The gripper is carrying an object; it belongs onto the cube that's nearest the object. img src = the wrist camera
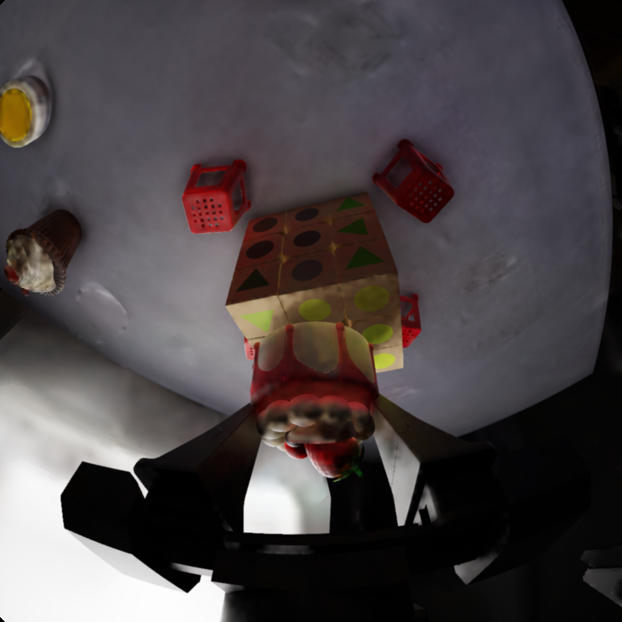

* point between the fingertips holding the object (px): [318, 400]
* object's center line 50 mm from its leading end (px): [315, 443]

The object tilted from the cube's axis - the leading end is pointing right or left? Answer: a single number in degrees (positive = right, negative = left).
-0.6
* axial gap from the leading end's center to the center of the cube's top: 9.3 mm
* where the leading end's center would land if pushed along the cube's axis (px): [311, 343]
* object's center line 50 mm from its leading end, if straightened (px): [313, 443]

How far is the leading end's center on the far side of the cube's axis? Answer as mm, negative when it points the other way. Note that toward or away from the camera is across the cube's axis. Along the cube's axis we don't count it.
-0.6
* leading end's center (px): [312, 356]
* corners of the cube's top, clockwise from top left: [223, 306], [400, 271], [403, 369], [279, 388]
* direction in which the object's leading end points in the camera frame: [-0.03, -0.73, 0.68]
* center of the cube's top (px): [327, 343]
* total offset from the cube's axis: 8.9 mm
